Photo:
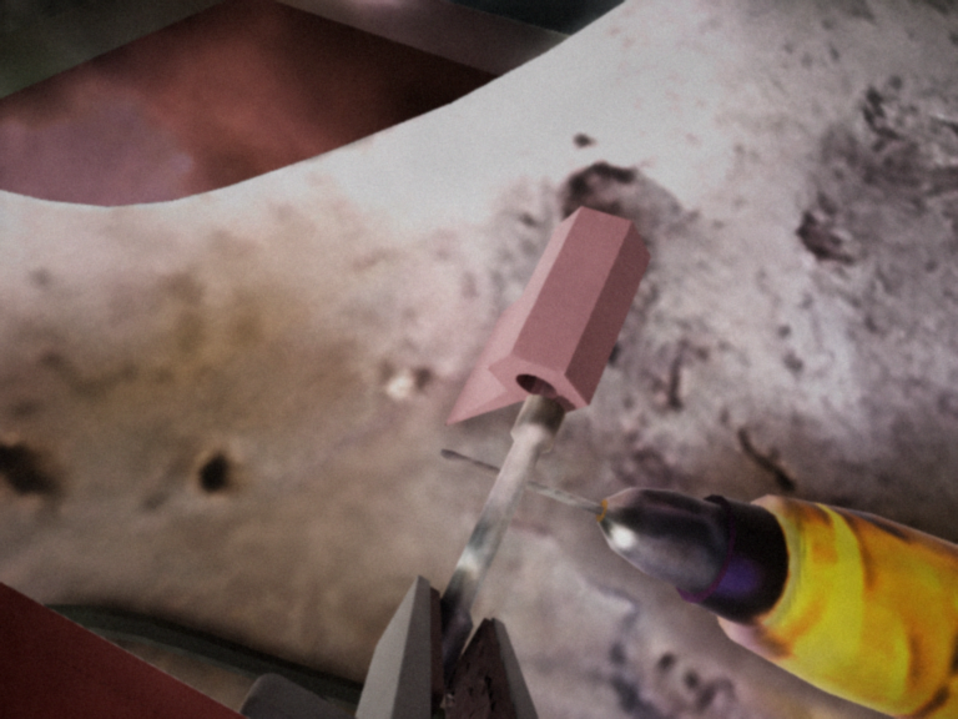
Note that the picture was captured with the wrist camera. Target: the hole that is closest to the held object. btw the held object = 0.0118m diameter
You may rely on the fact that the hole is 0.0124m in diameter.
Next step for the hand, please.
Shift the held object 4.7 mm left and 3.1 mm to the near side. Then guide it straight in.
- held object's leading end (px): (546, 406)
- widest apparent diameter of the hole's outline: 45 px
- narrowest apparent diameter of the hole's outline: 18 px
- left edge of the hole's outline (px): (515, 377)
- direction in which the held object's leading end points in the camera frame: [0.42, -0.81, 0.41]
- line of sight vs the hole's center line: 66°
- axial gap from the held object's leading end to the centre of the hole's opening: 2.9 mm
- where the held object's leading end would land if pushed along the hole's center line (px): (550, 397)
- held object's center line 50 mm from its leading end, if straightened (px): (471, 574)
